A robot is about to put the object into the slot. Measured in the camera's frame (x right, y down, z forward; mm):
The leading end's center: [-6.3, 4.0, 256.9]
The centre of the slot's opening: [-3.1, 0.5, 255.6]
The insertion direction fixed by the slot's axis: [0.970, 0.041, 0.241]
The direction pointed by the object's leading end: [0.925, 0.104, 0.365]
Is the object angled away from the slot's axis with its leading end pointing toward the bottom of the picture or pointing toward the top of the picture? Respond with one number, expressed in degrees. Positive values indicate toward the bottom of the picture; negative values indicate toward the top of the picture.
4
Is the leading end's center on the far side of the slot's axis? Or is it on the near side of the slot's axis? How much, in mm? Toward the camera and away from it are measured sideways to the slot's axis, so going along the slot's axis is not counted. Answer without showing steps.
Far side, 2.0 mm
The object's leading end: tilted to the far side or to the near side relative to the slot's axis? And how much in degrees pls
Far side, 8 deg
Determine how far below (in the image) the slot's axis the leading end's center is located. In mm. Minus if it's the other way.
3.6
